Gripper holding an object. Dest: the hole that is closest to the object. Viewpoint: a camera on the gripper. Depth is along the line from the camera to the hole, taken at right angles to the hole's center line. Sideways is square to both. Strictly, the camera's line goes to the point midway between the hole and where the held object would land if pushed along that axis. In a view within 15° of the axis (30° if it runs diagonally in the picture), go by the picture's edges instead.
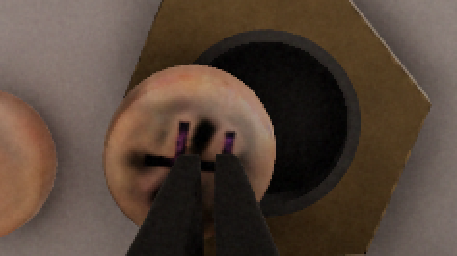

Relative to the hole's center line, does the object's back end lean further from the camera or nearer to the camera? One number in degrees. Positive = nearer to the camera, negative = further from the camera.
0

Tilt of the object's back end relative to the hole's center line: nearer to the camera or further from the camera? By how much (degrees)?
0°

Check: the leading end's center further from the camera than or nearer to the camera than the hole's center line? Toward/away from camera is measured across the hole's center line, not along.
further

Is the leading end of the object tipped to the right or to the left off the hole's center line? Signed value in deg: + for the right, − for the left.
-9

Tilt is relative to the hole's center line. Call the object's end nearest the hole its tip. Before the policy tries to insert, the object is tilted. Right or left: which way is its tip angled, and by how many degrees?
Left, 9 degrees
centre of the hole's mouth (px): [263, 123]
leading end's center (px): [189, 140]
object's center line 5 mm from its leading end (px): [189, 151]
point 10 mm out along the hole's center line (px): [258, 137]
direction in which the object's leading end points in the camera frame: [0.03, -0.14, 0.99]

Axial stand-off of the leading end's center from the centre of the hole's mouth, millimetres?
Hard to tell when looking along the axis: about 0 to 13 mm. A side view would settle it.
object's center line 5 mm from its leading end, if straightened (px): [184, 148]
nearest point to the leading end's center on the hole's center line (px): [259, 133]
